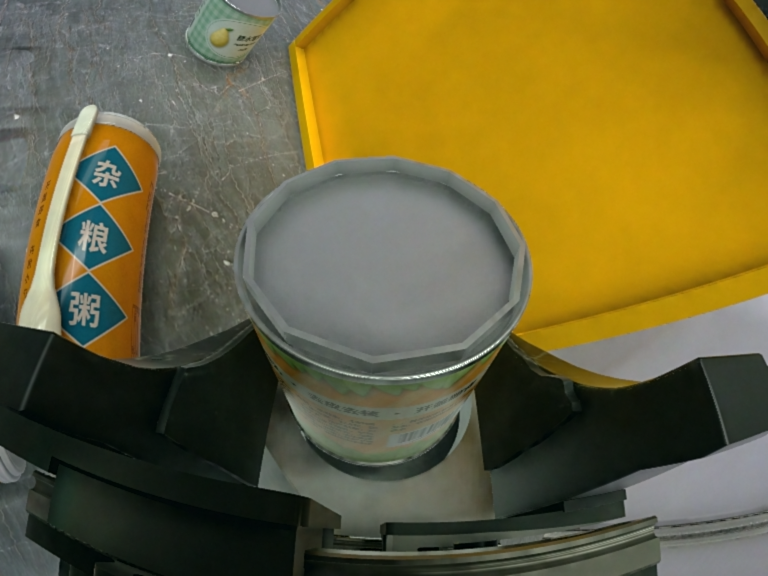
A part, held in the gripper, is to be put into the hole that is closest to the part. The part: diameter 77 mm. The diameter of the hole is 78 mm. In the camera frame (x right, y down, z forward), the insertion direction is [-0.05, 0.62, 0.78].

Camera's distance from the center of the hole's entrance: 16.0 cm
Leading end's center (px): (374, 378)
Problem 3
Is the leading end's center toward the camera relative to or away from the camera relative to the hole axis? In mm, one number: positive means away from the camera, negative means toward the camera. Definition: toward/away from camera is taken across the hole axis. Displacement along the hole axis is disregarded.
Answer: 4.7
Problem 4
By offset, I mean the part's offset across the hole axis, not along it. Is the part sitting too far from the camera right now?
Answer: Yes
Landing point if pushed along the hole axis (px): (374, 381)
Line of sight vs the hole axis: 22°
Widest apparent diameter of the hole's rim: 179 px
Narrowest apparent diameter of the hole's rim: 163 px
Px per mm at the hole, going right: 2.3
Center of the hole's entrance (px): (383, 391)
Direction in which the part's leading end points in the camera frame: [-0.05, 0.62, 0.78]
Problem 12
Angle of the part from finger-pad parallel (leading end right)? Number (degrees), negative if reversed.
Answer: -1
